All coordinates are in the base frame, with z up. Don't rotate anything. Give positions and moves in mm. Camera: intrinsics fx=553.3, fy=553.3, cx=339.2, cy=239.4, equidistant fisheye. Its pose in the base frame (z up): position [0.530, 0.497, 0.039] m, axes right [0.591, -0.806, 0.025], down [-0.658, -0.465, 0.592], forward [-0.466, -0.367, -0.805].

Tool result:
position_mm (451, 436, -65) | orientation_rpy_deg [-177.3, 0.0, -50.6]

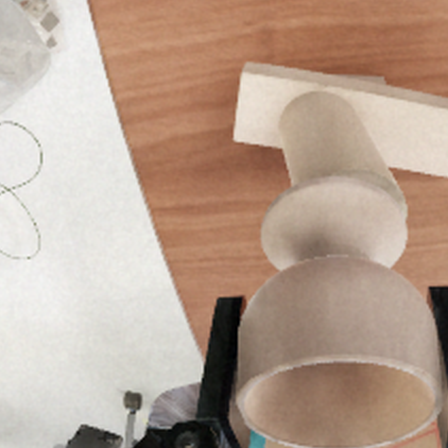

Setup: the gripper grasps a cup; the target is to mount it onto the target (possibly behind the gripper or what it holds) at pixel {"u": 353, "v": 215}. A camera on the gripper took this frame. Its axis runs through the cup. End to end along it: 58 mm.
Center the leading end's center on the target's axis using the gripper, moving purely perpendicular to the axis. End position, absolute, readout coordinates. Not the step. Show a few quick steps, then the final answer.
Now at (451, 436, -65)
Move by (5, -4, 0)
x: 451 + 5 = 456
y: 436 - 4 = 432
z: -65 + 0 = -65
Answer: (456, 432, -65)

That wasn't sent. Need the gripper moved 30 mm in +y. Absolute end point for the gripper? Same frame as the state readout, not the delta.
(451, 466, -65)

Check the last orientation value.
[-177.3, 0.0, -50.6]
